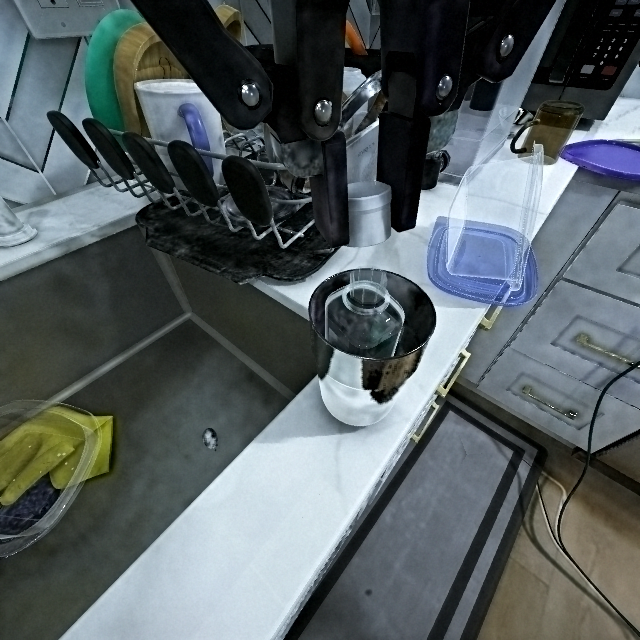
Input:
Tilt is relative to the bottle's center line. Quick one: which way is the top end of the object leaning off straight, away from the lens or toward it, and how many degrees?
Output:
Away from the lens, 8°
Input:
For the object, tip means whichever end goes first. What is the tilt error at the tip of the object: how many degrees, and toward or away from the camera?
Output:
8° toward the camera
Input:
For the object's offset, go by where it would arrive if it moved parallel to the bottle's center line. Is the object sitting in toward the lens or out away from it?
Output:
in
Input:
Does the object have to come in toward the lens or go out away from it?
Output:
out
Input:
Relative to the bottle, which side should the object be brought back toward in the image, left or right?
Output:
Right
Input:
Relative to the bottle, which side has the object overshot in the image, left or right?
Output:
Left
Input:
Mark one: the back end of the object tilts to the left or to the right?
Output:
left
